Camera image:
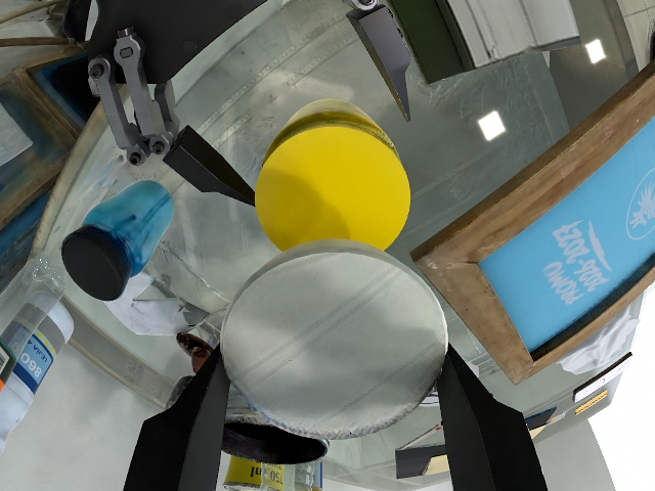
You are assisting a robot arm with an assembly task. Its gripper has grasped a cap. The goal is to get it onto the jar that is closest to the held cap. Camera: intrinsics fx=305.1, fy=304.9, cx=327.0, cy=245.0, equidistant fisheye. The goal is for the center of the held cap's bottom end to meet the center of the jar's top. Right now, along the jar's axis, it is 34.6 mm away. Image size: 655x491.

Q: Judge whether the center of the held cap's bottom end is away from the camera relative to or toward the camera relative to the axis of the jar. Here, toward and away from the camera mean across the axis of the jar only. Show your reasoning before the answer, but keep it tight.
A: Leading end at (333, 333), jar at (332, 204)
Gap along the axis ≈ 34.6 mm
Pushed straight on, it lands at (332, 264)
Its miss has a component of 59.6 px away from the camera
Scale that way ≈ 2.38 px/mm
Offset = 59.6 / 2.38 = 25.0 mm
Answer: Away

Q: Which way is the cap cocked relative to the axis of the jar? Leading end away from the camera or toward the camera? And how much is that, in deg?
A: 21° away
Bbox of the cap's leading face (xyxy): [238, 238, 427, 405]
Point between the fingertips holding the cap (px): (333, 334)
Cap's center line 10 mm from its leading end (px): (334, 351)
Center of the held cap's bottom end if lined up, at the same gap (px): (334, 266)
